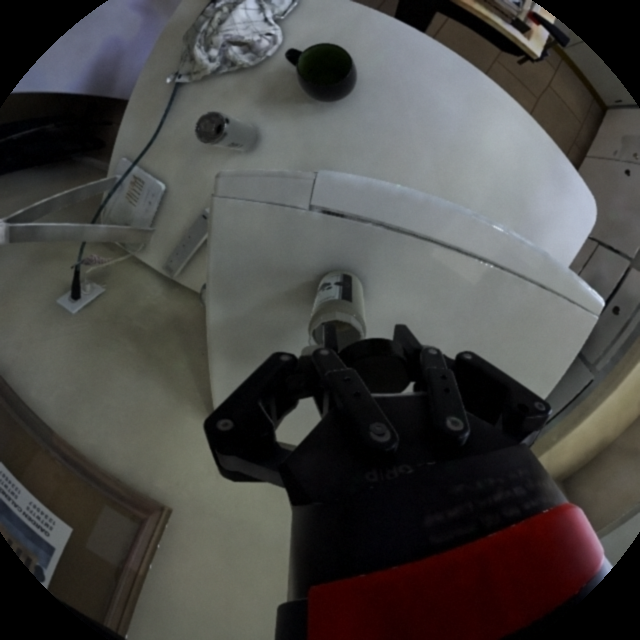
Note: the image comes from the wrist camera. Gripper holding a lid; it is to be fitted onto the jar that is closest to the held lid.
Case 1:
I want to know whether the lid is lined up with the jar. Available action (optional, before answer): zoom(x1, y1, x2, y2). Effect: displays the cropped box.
zoom(260, 240, 480, 460)
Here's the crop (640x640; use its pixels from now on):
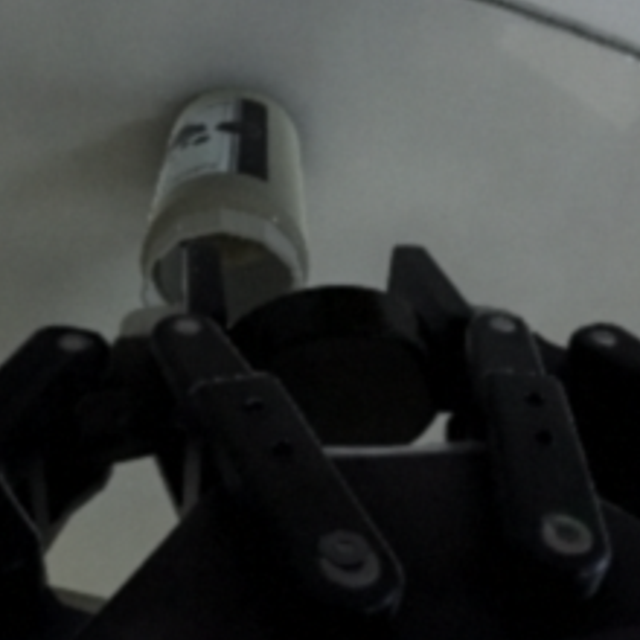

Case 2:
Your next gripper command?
Tilt the lid's rear end 5 degrees left and 9 degrees toward the camera, pivoting on its leading end. Move the lid 2.19 cm left and 0.58 cm away from the camera. Then push it straight on.

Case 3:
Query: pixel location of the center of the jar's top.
(221, 298)

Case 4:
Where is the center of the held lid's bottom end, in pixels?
(322, 366)

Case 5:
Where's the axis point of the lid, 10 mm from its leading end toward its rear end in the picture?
(329, 406)

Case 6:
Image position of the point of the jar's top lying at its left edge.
(140, 297)

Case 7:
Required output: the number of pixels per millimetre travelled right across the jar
4.2

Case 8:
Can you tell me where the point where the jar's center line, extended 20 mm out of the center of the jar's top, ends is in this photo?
(216, 351)

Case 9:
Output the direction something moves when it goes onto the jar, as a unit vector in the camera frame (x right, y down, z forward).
[0.10, -0.51, 0.86]

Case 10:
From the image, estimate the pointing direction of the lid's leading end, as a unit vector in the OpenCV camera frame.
[0.01, -0.63, 0.78]

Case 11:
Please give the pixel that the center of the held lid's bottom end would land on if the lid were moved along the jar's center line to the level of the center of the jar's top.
(315, 277)
